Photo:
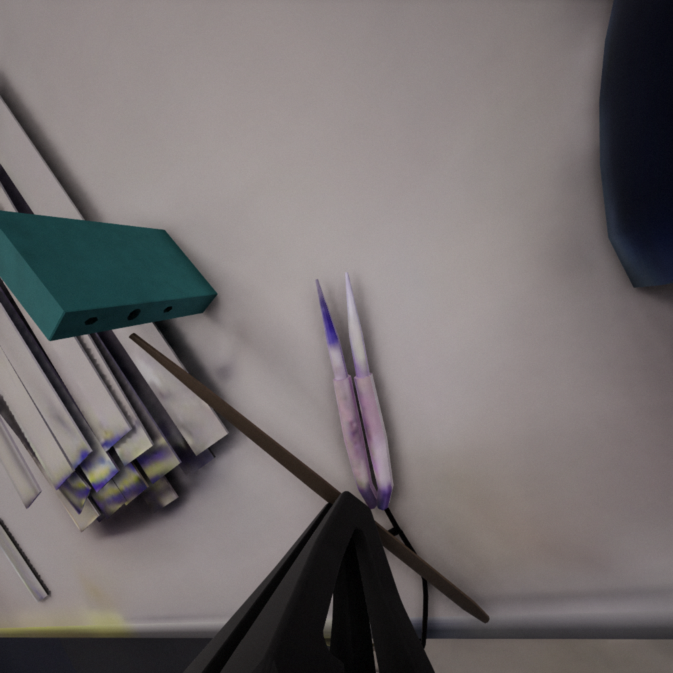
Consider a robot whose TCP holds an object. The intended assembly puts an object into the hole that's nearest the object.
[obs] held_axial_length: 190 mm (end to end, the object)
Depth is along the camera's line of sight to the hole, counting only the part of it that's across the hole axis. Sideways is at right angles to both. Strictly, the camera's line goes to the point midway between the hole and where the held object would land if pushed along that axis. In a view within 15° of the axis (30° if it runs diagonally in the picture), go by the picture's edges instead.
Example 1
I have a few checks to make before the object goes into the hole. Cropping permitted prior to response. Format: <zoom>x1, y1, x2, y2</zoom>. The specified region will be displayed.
<zoom>50, 290, 180, 420</zoom>
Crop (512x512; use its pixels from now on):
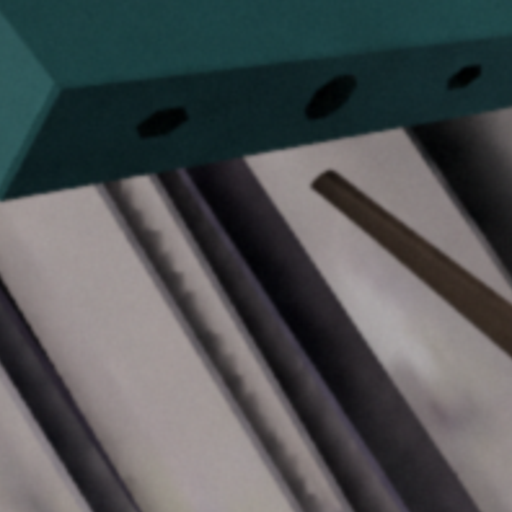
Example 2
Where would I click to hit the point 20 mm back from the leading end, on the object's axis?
(481, 306)
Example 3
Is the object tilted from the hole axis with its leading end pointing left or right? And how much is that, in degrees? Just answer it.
left, 12 deg
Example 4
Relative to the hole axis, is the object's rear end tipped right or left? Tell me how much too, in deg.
right, 12 deg
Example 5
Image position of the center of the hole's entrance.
(331, 97)
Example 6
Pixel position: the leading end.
(322, 178)
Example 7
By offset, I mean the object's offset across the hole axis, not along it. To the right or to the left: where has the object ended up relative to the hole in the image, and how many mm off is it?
To the left, 5.2 mm
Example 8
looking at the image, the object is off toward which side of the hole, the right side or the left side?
the left side
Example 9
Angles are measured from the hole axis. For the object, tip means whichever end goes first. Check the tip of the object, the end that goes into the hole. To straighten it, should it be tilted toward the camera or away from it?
Away from it
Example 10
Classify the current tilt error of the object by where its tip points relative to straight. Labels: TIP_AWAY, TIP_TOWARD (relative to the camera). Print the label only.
TIP_TOWARD
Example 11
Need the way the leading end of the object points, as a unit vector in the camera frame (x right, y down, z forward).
[-0.76, -0.64, -0.07]
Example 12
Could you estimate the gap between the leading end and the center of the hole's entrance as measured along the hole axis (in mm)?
6.5 mm
